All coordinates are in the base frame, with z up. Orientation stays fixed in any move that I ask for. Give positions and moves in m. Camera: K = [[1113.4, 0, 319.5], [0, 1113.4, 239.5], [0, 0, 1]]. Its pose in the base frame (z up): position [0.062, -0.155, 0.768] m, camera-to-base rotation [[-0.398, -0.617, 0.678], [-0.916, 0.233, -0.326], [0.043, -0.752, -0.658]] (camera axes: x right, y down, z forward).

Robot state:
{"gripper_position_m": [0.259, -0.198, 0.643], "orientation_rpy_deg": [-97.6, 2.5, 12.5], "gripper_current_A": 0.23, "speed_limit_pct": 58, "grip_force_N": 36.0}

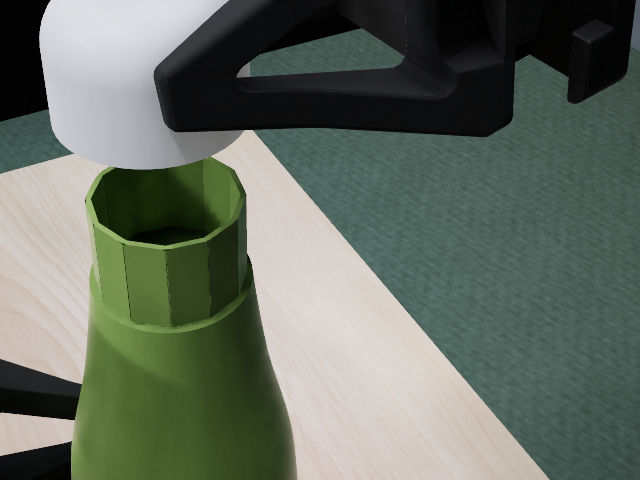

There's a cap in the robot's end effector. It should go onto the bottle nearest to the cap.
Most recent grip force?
36.0 N
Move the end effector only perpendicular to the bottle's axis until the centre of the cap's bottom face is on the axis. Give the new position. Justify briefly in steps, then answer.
Now at [0.259, -0.198, 0.643]
Move by [0.000, -0.002, 0.000]
x: 0.259 + 0.000 = 0.259
y: -0.198 - 0.002 = -0.200
z: 0.643 + 0.000 = 0.643
Answer: [0.259, -0.200, 0.643]
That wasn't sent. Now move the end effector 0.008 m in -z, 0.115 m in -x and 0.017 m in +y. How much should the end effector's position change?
[-0.115, 0.017, -0.008]
